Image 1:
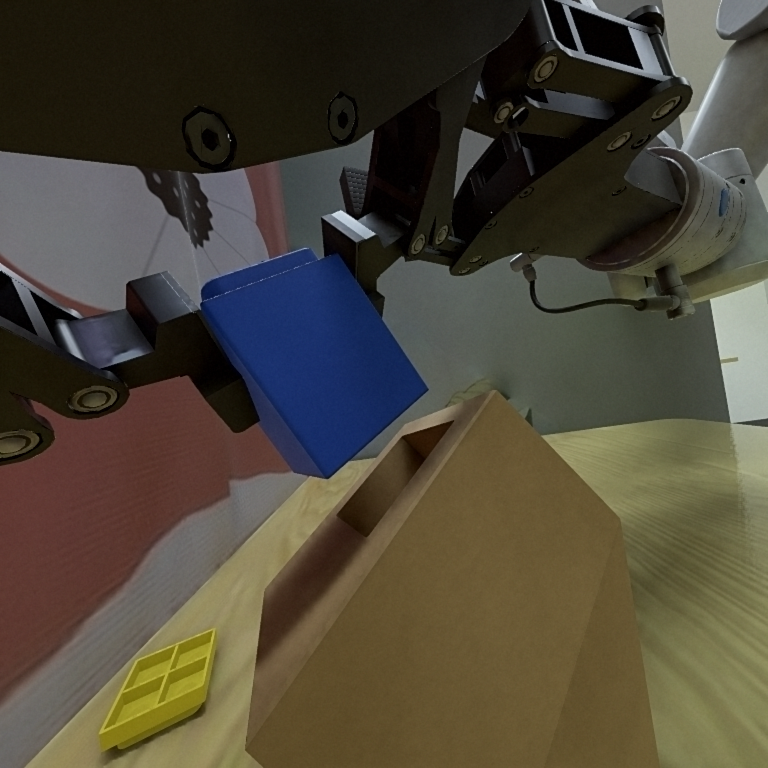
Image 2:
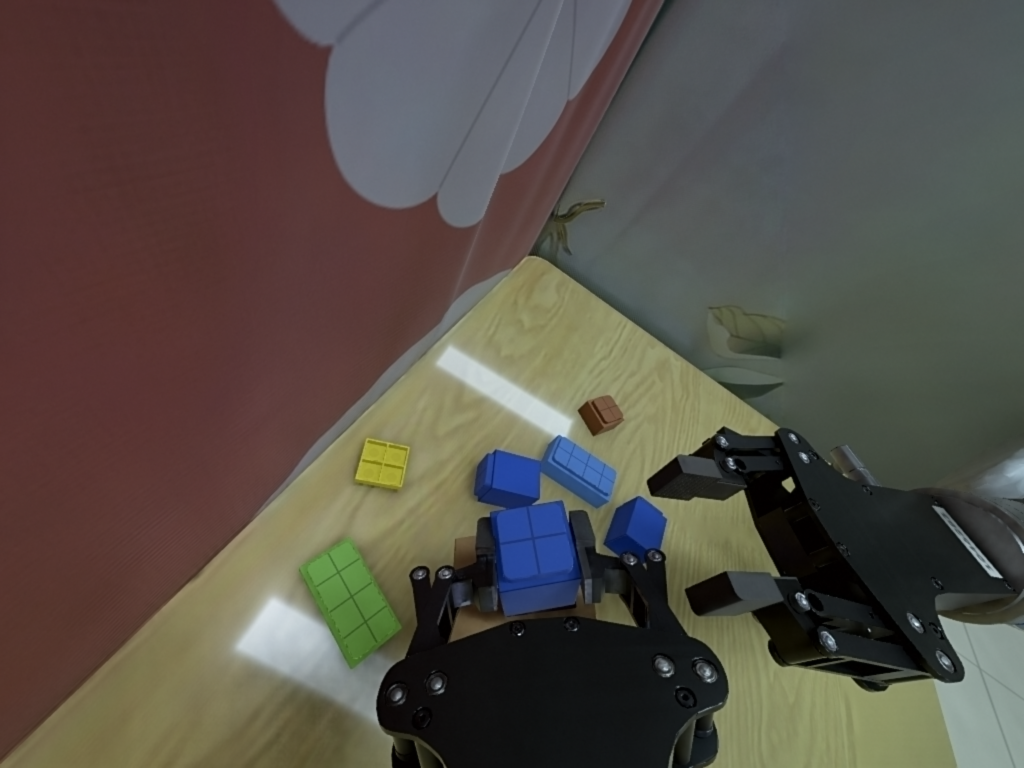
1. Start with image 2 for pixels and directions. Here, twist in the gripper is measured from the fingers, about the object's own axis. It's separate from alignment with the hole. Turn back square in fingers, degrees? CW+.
+5°
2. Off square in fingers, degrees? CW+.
-5°
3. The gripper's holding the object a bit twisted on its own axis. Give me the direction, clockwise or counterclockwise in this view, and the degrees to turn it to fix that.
Clockwise, 5°
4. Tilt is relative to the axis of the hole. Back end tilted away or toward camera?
toward
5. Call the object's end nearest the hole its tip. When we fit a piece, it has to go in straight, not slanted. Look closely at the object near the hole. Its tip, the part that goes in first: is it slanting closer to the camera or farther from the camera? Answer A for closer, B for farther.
B
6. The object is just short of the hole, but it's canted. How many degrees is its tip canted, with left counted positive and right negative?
+6°
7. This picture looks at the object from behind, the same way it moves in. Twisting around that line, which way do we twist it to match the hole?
Clockwise.
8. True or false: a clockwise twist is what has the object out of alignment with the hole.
False
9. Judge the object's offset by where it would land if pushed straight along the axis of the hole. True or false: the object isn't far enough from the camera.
True
